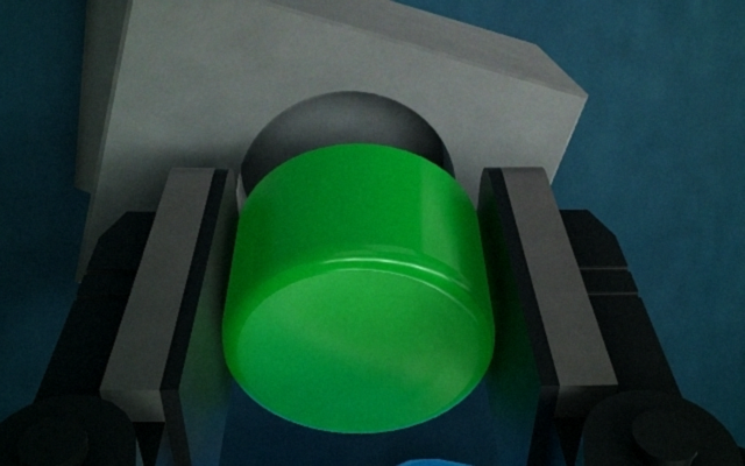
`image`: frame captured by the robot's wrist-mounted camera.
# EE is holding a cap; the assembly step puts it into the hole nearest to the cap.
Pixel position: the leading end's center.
(358, 242)
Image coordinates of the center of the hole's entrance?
(347, 197)
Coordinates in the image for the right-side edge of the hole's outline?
(455, 180)
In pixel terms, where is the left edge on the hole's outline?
(238, 214)
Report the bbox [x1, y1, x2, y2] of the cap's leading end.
[237, 144, 479, 324]
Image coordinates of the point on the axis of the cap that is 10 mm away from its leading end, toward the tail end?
(358, 298)
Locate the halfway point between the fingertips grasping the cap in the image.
(358, 261)
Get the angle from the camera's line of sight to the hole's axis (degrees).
24 degrees
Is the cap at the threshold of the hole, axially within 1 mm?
no
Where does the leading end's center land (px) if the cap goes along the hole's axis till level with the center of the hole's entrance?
(349, 187)
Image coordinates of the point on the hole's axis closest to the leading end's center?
(356, 254)
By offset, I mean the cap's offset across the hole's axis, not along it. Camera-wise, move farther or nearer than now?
Farther
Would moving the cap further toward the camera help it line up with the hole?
No
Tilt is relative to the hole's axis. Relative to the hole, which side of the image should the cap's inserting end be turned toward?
Left
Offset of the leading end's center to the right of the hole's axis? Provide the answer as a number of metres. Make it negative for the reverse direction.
0.0006
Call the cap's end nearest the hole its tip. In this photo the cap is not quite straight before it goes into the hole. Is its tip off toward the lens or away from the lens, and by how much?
Toward the lens, 15°
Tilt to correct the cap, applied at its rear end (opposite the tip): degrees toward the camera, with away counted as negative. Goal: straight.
15°
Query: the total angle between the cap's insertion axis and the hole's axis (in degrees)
16 degrees
